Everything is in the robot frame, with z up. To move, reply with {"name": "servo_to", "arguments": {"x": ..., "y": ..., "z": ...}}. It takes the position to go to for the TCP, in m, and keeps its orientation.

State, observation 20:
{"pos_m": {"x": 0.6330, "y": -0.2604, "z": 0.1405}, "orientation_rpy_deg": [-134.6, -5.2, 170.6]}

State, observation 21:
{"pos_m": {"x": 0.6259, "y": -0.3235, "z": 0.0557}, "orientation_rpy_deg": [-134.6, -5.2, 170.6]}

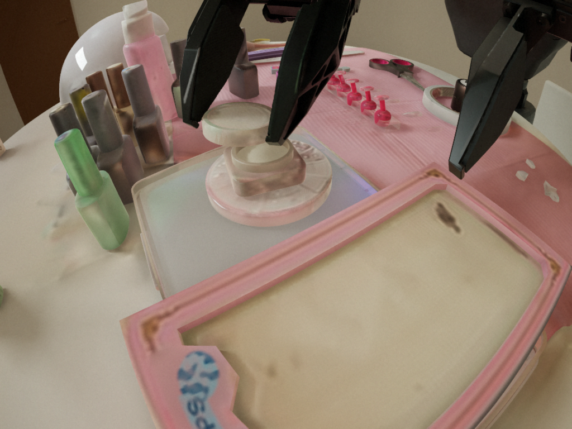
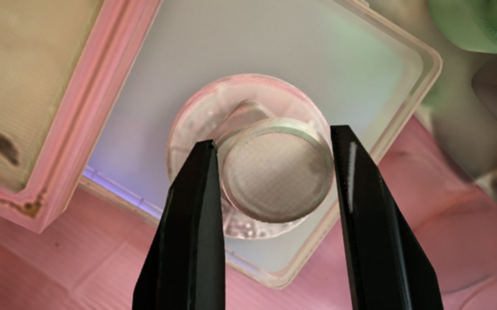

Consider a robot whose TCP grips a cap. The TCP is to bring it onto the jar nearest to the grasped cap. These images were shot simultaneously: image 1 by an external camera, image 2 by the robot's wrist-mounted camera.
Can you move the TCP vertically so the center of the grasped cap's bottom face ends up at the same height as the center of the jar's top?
{"name": "servo_to", "arguments": {"x": 0.6259, "y": -0.3235, "z": 0.0470}}
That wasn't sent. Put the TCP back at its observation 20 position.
{"name": "servo_to", "arguments": {"x": 0.6330, "y": -0.2604, "z": 0.1405}}
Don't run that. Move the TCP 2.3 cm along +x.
{"name": "servo_to", "arguments": {"x": 0.6489, "y": -0.3235, "z": 0.0557}}
